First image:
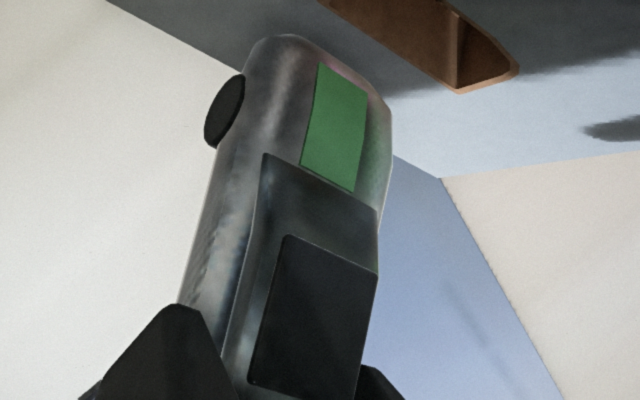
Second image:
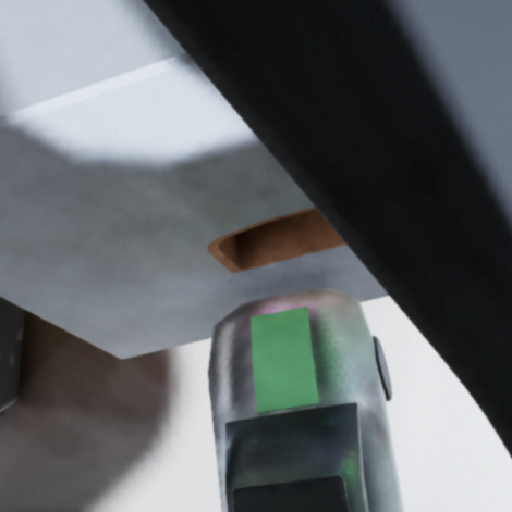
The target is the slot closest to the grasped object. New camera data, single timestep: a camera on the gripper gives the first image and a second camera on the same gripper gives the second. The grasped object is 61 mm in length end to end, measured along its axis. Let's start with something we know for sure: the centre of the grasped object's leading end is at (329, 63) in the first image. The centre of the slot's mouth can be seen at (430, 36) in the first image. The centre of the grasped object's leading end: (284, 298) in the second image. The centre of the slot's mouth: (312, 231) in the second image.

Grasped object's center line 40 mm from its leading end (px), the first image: (252, 371)
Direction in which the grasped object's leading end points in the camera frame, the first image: [0.22, -0.92, 0.33]
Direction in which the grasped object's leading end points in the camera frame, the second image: [-0.08, -0.89, 0.45]
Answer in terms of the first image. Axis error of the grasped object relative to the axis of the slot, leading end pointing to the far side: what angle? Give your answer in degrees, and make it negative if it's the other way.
4
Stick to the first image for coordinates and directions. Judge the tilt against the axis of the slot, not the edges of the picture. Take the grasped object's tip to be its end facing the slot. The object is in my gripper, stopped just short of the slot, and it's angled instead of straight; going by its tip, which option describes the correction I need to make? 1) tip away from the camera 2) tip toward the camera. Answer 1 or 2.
2
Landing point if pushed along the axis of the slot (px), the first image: (337, 31)
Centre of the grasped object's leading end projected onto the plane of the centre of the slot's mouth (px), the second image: (279, 269)
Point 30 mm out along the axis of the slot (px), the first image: (386, 266)
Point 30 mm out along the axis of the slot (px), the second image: (363, 456)
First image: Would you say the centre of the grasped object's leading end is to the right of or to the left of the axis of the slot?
Left
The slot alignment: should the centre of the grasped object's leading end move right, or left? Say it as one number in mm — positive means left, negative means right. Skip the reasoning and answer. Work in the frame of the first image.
-12
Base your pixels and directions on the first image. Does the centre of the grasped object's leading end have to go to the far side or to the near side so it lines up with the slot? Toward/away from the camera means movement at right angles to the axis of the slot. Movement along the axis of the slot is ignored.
Near side
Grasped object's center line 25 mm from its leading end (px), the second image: (308, 472)
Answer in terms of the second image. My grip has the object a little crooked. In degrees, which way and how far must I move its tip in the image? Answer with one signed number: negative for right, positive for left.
3°
